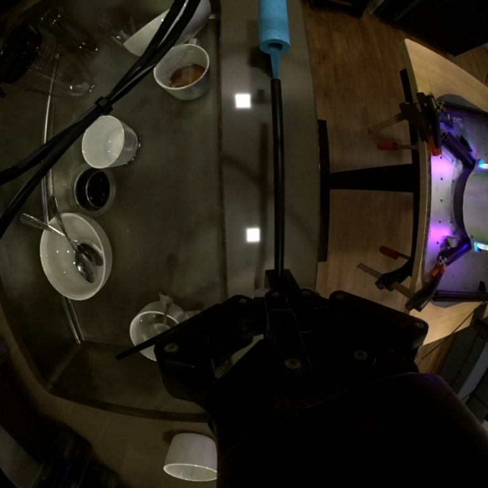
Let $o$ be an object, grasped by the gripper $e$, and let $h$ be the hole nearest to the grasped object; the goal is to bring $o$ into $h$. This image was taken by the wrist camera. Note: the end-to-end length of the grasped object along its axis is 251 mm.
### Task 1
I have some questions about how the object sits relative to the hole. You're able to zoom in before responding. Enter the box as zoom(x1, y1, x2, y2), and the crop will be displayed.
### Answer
zoom(220, 30, 330, 140)
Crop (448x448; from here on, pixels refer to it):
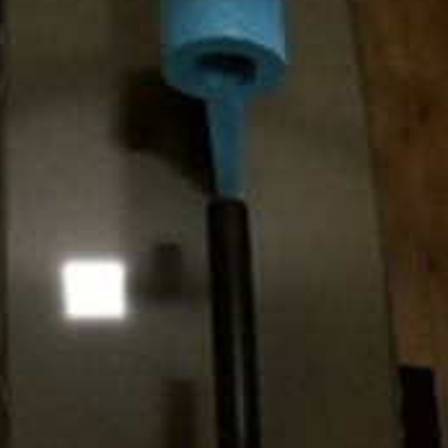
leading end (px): (226, 205)
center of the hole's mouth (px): (223, 70)
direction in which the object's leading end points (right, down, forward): [-0.01, -0.99, -0.12]
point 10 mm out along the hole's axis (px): (225, 110)
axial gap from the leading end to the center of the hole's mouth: 26 mm
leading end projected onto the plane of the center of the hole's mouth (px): (223, 97)
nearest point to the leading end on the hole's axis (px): (227, 181)
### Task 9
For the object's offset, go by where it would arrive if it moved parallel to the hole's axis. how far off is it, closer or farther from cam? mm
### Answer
farther, 10 mm
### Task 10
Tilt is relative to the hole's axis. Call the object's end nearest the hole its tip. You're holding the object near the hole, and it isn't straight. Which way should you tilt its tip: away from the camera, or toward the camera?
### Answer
toward
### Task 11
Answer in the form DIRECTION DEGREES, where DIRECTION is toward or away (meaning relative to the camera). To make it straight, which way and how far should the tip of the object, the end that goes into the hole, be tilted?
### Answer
toward 6
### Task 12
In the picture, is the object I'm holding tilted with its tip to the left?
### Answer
Yes
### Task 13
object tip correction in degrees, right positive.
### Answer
2
